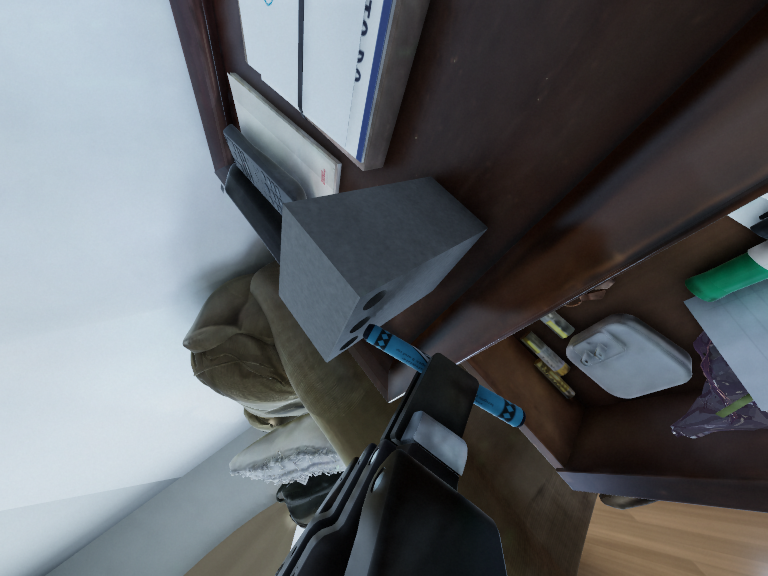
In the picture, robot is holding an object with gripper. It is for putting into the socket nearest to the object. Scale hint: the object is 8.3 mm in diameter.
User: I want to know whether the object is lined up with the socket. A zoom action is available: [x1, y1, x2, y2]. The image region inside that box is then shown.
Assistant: [330, 300, 430, 400]
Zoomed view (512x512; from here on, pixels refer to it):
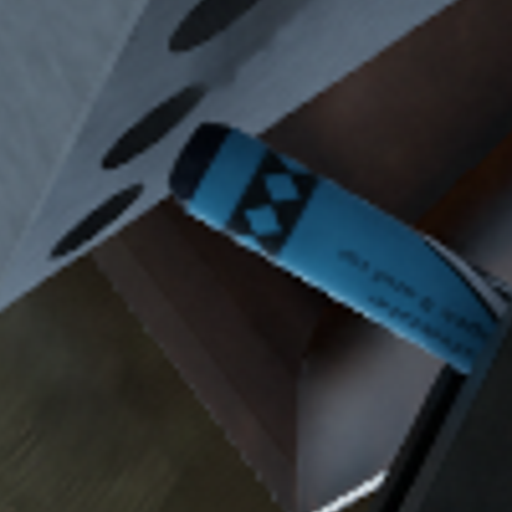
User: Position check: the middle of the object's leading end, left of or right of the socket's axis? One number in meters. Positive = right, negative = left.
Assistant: 0.000
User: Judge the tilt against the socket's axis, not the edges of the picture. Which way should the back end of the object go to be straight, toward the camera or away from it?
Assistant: Toward the camera, by 8°.
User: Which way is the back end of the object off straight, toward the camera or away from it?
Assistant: Away from the camera, by 8°.
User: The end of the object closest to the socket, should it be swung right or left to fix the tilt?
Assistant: It should be swung right.
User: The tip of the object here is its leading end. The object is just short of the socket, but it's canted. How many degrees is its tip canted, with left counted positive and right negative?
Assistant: +21°
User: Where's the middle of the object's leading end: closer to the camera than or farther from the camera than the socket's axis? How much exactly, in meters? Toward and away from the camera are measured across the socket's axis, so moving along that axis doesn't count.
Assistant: Farther, 0.002 m
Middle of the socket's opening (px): (155, 126)
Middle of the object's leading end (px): (179, 150)
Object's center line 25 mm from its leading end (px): (432, 296)
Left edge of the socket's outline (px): (101, 169)
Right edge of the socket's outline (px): (208, 83)
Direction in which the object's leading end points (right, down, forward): [-0.87, -0.49, 0.06]
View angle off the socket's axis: 78°
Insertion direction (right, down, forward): [-0.63, -0.73, 0.26]
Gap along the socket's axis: 0.003 m
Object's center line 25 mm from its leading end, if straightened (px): (366, 387)
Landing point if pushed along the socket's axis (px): (162, 128)
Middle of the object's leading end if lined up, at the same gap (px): (173, 149)
